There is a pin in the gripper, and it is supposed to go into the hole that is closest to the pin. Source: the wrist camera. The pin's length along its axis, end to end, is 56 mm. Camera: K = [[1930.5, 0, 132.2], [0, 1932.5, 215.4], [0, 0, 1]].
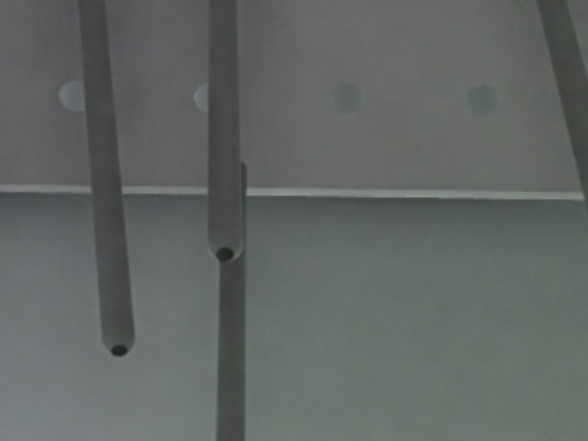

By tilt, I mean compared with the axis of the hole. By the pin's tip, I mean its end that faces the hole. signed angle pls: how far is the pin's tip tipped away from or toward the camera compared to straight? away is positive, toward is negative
-8°
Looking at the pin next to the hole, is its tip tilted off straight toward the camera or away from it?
Its tip is tilted off toward the camera.
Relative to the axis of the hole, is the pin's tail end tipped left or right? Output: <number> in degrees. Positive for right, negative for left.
-1
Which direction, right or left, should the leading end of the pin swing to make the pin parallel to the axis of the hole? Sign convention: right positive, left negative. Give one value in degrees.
-1
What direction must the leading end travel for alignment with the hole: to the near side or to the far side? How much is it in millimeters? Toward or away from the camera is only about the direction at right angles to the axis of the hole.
2.3 mm to the far side
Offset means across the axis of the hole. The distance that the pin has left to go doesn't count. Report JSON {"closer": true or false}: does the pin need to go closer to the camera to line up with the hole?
{"closer": false}
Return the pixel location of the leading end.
[234, 163]
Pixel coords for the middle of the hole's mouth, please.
[211, 97]
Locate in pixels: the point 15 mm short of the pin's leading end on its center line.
[232, 320]
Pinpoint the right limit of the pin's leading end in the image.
[246, 163]
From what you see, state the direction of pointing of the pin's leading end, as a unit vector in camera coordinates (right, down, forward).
[0.05, -0.67, 0.74]
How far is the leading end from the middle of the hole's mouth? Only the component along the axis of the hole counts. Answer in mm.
12.6 mm
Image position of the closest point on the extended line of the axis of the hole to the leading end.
[211, 192]
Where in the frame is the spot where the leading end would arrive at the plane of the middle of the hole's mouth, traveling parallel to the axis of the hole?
[232, 69]
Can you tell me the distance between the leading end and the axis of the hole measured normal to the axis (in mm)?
2.8
